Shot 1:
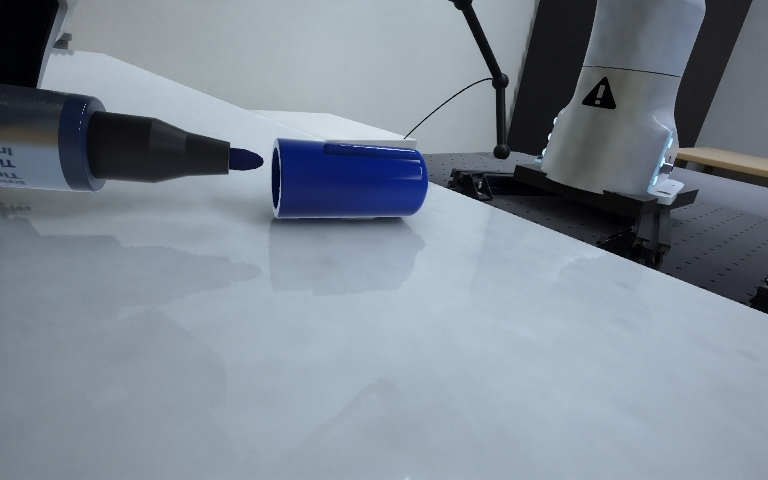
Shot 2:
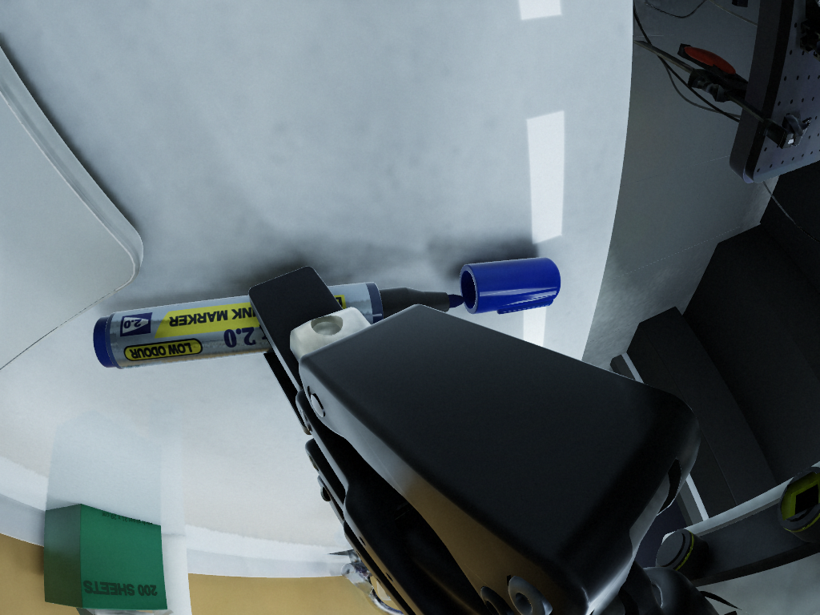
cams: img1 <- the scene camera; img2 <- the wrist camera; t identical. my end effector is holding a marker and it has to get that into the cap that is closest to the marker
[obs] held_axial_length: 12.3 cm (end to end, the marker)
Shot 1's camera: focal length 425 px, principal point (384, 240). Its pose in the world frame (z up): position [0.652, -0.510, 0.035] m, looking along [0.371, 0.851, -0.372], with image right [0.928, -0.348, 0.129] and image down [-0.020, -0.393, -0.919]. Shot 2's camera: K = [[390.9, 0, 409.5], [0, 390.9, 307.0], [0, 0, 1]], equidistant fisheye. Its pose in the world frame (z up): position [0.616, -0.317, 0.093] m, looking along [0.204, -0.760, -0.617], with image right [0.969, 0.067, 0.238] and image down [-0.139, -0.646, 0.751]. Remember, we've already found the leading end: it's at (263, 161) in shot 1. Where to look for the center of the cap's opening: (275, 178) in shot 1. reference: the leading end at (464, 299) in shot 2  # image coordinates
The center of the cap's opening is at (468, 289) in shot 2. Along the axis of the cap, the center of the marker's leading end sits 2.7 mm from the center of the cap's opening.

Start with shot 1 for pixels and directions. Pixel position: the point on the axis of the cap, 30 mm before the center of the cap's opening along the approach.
(119, 173)
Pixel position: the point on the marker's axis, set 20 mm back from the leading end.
(160, 151)
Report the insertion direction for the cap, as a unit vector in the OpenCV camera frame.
[0.93, -0.02, 0.37]
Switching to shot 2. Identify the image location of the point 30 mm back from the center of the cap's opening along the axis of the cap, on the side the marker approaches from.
(384, 301)
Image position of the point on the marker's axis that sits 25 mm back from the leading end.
(394, 307)
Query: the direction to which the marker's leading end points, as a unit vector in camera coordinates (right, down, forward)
[0.95, -0.11, 0.29]
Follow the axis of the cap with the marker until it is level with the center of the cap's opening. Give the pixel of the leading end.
(471, 298)
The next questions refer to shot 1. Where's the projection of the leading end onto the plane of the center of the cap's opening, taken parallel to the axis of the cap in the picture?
(276, 162)
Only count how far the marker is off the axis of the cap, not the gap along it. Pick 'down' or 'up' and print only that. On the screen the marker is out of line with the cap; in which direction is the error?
up
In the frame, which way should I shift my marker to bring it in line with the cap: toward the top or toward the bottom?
bottom
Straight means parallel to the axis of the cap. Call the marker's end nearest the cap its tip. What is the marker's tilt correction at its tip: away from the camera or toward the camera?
The tip needs 4° away from the camera.
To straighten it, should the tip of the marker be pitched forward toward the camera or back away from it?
The tip should be pitched back away from the camera.
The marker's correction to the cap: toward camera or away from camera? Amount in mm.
Away from camera, 1.5 mm.
